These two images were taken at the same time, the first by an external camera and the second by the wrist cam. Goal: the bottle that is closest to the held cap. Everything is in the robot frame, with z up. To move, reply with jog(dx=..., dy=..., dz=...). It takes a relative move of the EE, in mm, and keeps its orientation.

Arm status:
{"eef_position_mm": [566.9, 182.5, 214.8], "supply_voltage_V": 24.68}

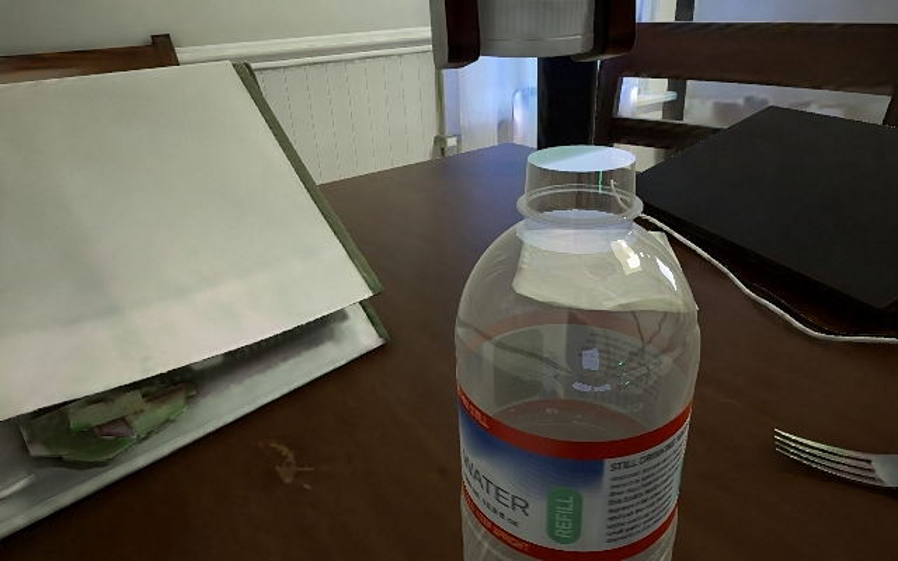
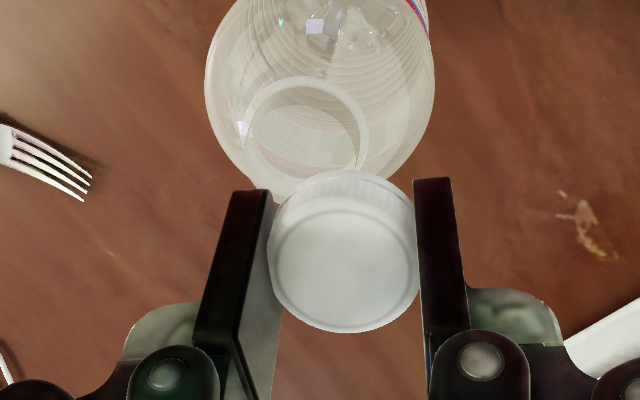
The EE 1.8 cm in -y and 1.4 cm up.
jog(dx=0.0, dy=-18.0, dz=14.0)
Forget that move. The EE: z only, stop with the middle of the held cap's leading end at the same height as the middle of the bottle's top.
jog(dx=0.0, dy=0.0, dz=-23.8)
